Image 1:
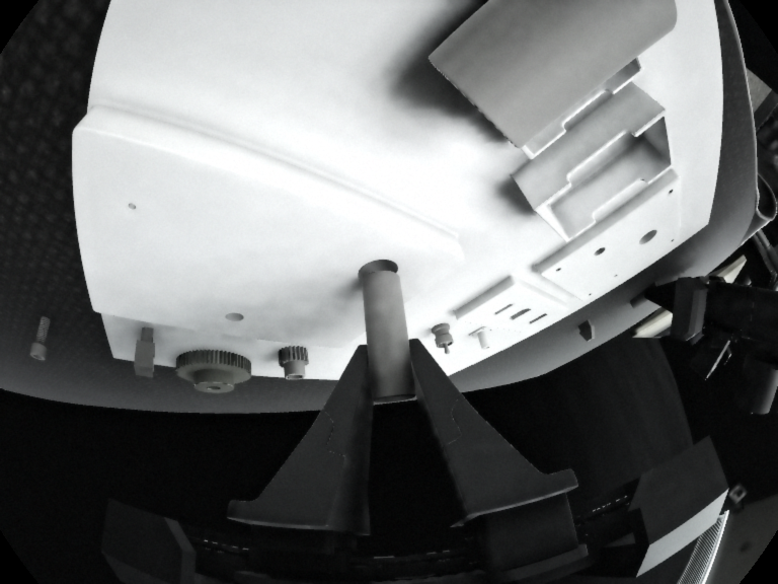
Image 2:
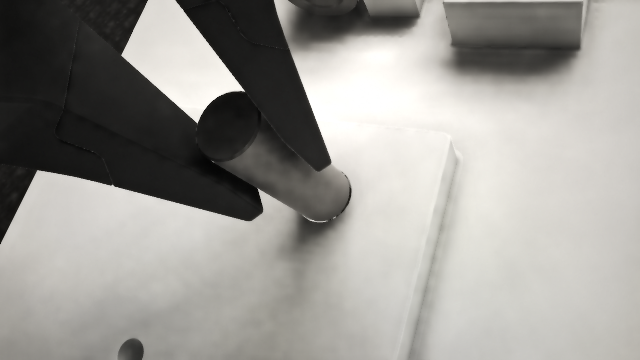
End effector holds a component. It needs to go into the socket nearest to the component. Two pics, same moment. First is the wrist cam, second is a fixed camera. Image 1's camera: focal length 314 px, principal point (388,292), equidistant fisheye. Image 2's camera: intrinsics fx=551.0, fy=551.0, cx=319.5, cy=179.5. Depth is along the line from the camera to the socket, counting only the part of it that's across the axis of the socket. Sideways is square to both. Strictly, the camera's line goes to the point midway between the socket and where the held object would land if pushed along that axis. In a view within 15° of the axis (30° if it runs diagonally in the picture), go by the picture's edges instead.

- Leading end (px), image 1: (380,279)
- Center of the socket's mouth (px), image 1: (378,271)
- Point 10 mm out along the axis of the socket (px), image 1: (382,292)
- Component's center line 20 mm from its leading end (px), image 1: (385,324)
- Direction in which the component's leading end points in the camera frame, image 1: [-0.11, -0.89, 0.44]
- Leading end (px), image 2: (323,194)
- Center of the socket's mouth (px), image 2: (323,194)
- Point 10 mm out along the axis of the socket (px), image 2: (310,180)
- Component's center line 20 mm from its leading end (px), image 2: (291,171)
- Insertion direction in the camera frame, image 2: [0.35, 0.40, 0.84]
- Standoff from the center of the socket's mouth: 0.3 cm
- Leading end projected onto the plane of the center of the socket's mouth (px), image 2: (327,198)
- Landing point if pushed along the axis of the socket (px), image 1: (379,273)

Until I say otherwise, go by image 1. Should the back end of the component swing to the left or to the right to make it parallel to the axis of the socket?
Right

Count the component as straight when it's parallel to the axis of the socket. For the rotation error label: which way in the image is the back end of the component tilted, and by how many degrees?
Left, 6°

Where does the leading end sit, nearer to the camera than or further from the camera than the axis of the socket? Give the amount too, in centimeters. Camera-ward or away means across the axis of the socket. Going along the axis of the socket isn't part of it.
Further, 0.2 cm

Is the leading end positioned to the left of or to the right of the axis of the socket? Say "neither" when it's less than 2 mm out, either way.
neither

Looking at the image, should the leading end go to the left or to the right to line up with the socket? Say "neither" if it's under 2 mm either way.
neither

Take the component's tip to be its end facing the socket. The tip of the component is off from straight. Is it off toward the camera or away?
toward
